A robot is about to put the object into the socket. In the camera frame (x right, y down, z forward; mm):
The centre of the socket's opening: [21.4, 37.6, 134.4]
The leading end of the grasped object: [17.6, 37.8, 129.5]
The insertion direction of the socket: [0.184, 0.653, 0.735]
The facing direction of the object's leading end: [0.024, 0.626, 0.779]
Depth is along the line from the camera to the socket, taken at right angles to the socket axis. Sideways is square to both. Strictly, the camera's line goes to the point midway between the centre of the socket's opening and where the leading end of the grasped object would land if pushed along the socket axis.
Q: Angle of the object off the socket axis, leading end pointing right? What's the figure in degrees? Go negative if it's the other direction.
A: -9
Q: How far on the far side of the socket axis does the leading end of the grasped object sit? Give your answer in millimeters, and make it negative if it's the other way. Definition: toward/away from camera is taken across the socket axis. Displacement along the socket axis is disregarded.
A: -3
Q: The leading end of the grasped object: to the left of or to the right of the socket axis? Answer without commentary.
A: left
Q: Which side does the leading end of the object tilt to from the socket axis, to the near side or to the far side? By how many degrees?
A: 3 degrees to the far side
